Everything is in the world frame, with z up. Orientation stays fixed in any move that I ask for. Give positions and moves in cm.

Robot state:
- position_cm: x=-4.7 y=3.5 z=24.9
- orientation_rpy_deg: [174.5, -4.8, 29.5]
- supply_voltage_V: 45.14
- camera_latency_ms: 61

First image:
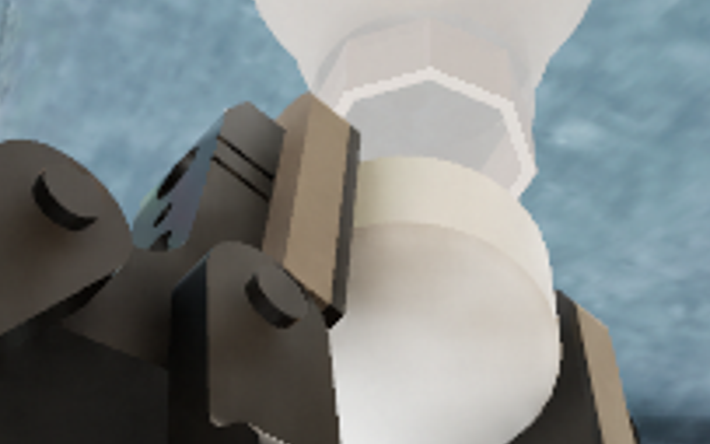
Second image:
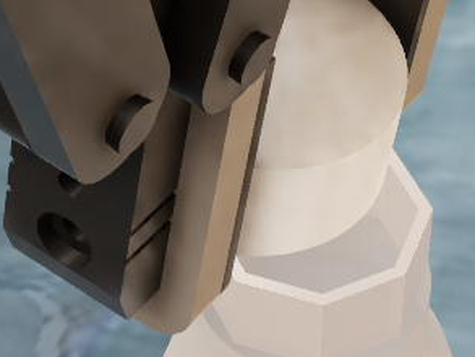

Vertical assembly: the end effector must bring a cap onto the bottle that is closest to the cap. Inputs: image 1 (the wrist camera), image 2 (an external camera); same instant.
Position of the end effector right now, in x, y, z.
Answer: x=-4.7 y=3.5 z=24.9
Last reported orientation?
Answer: [174.5, -4.8, 29.5]
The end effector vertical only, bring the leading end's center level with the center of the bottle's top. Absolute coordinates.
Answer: x=-4.7 y=3.5 z=23.9
